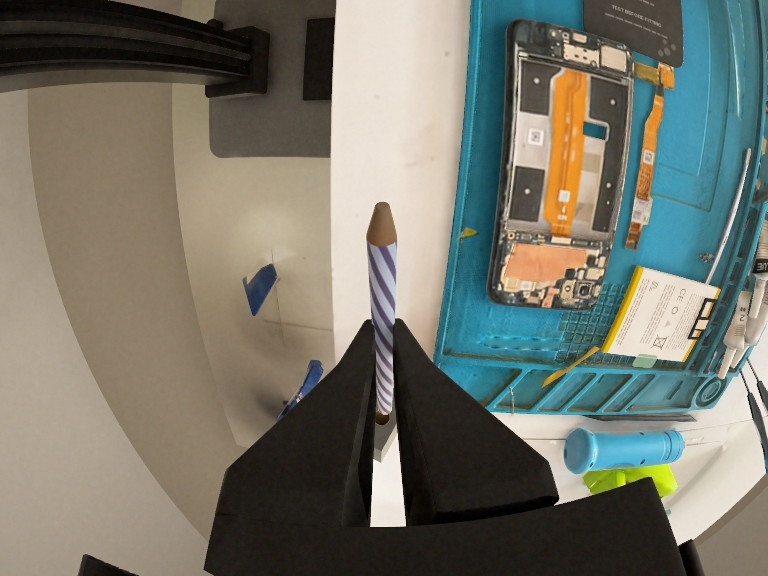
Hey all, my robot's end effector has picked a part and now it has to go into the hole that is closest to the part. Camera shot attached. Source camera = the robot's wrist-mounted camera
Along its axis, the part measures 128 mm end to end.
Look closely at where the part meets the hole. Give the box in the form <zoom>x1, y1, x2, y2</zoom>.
<zoom>360, 350, 460, 450</zoom>
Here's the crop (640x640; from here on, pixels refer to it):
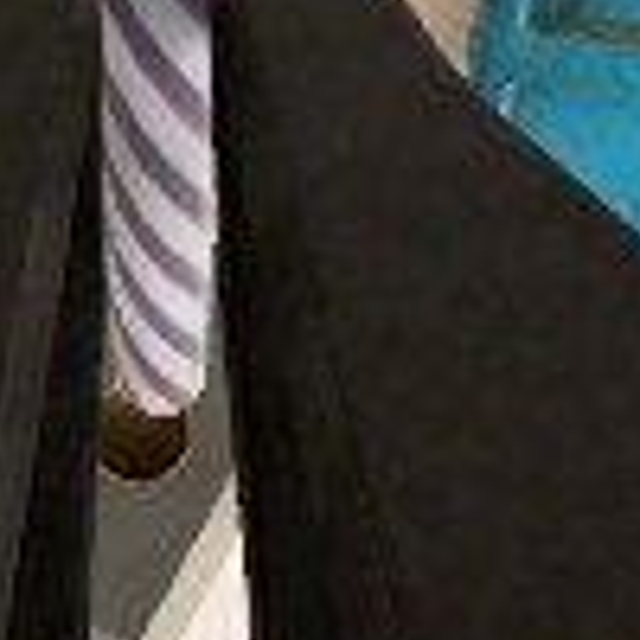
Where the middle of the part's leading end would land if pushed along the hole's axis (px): x=155, y=469
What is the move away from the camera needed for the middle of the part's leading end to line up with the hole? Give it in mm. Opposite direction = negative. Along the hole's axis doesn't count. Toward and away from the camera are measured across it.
+3.7
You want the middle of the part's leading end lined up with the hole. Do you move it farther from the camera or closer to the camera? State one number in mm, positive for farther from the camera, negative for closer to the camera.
+3.7
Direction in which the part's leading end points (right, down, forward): [0.01, 0.64, 0.77]
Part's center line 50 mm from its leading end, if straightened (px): x=171, y=126
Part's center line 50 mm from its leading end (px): x=154, y=110
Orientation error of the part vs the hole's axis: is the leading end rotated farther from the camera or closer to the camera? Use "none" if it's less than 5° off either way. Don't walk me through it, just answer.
none
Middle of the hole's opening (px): x=138, y=432
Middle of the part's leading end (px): x=159, y=374
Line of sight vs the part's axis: 19.4°
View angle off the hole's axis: 16.5°
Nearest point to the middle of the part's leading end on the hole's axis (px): x=140, y=332
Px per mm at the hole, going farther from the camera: 9.8
